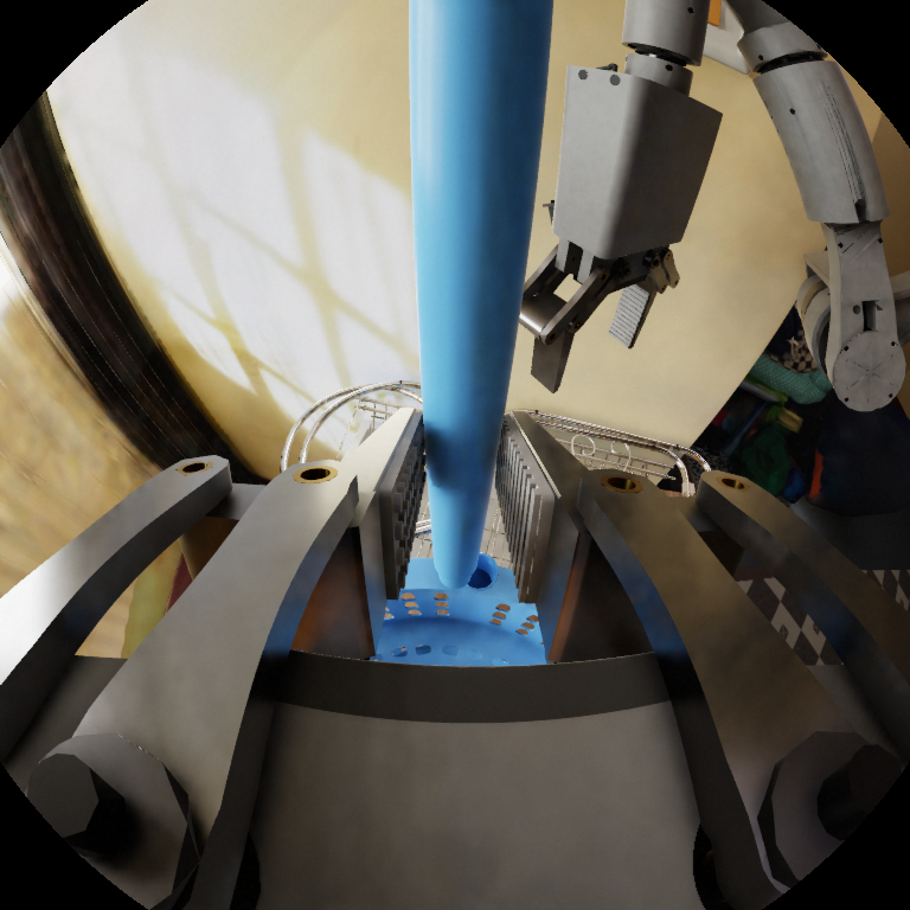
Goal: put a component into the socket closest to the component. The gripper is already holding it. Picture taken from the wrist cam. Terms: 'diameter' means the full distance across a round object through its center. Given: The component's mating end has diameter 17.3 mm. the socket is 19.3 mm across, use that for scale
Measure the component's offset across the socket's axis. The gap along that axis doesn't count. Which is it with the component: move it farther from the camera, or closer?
Move it farther from the camera, 4.7 mm.
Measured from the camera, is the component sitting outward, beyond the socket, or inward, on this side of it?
Inward
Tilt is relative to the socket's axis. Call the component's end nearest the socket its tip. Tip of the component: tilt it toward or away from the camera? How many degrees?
Away, 5°
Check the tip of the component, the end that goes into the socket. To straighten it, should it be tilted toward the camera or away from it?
Away from it
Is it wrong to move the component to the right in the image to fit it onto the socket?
No
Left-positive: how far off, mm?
12.4 mm
